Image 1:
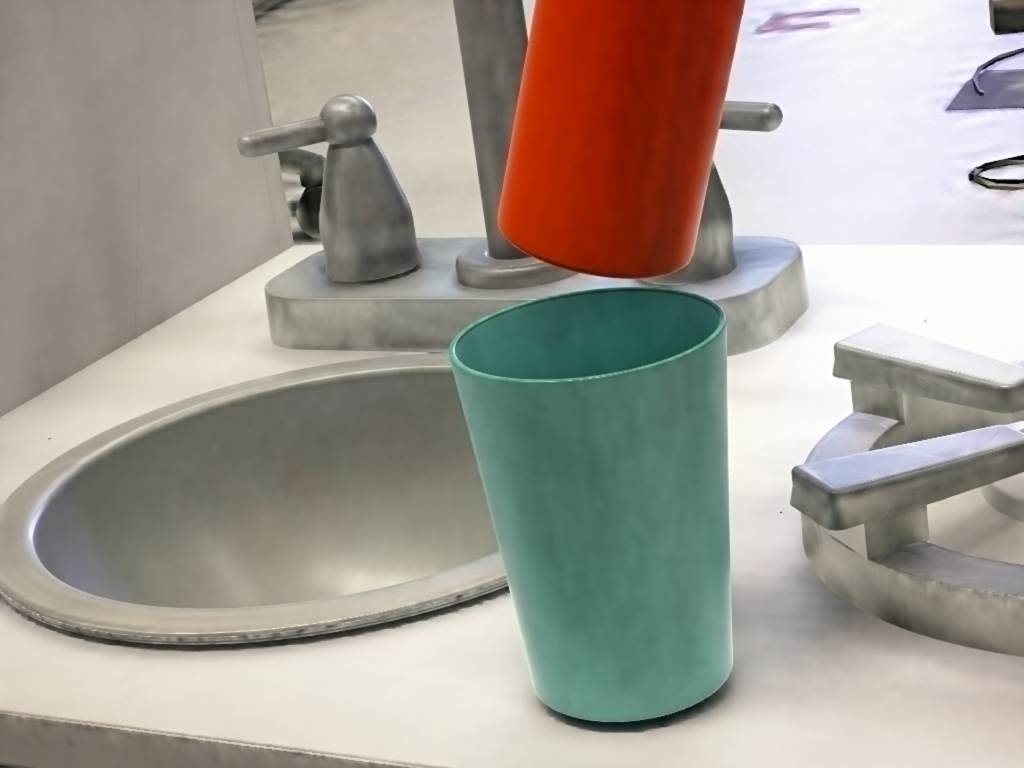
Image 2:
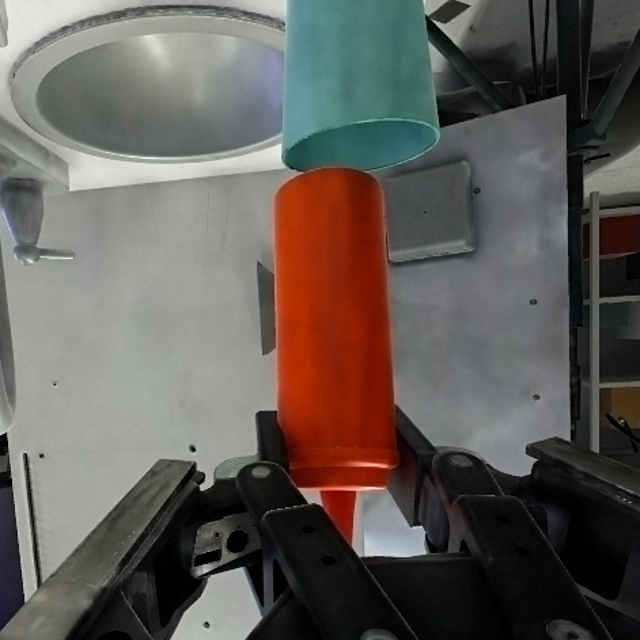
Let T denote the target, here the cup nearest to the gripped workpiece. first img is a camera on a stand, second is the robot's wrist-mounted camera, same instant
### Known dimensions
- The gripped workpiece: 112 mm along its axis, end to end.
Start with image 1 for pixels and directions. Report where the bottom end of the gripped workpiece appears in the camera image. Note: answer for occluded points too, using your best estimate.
(594, 240)

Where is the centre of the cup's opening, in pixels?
(586, 331)

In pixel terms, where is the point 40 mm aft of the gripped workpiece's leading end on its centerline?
(636, 21)

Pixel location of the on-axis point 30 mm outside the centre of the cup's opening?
(563, 164)

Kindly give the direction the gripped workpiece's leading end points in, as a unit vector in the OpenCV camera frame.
[-0.16, 0.89, 0.43]

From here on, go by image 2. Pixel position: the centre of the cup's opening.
(358, 151)

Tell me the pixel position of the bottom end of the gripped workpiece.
(327, 198)

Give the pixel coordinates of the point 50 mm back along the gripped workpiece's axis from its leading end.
(332, 346)

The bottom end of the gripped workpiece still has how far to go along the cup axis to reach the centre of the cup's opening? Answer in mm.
13.3 mm

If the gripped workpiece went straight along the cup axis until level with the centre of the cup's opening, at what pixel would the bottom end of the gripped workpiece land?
(324, 156)

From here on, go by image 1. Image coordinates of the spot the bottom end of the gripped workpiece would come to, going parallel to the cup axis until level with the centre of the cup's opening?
(603, 311)

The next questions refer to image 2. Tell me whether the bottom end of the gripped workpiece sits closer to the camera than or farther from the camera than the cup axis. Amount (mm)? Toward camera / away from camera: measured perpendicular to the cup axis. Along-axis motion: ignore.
Farther, 0.1 mm

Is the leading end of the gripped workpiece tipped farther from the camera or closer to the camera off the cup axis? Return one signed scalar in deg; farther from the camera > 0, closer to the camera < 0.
18.1

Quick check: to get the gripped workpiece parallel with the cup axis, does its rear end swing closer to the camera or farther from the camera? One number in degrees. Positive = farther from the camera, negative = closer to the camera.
18.1

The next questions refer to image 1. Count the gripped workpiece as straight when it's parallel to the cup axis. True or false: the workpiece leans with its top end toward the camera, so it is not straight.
True

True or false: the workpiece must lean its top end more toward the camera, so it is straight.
False
